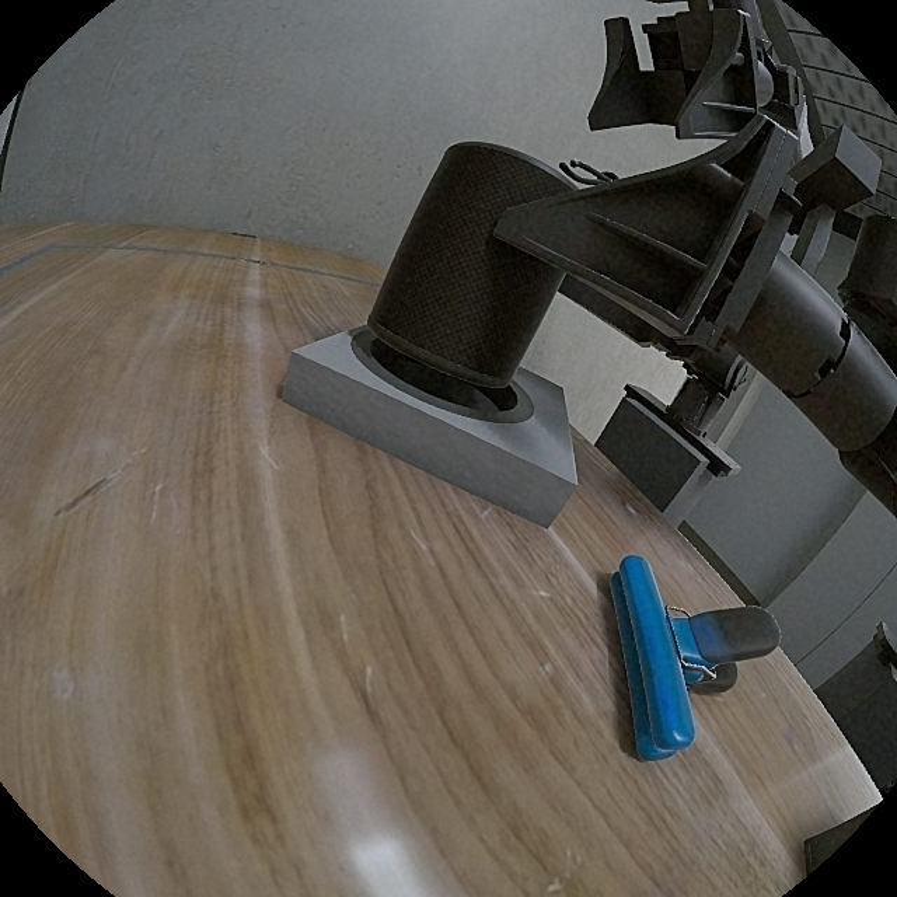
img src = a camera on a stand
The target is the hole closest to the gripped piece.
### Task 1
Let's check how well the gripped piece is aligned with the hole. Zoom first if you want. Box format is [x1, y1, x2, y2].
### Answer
[110, 0, 600, 490]
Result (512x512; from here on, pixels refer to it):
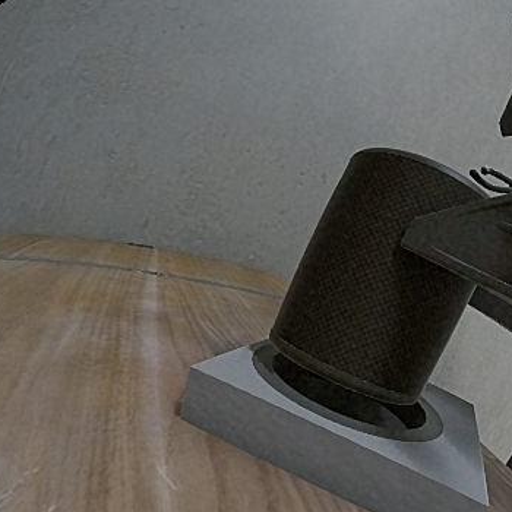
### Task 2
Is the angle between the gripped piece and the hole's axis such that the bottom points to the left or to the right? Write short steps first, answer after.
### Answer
Bottom at [342, 369]
50 mm back along its center line: [385, 277]
If it were straight, that would be at [381, 275]
The difference has a component of 4.5 px to the right
At about 2.14 px/mm, that's 4.5 / 2.14 = 2.1 mm
Its tail end leans asin(2.1 / 50) = 2° that way, so its bottom points to the left
Final answer: Left
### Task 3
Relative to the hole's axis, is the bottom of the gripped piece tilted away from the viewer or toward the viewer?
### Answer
Toward
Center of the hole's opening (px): [351, 384]
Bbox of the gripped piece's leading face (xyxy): [268, 338, 413, 407]
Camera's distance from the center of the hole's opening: 19.9 cm
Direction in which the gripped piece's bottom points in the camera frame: [-0.41, 0.83, 0.38]
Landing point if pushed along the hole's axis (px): [339, 378]
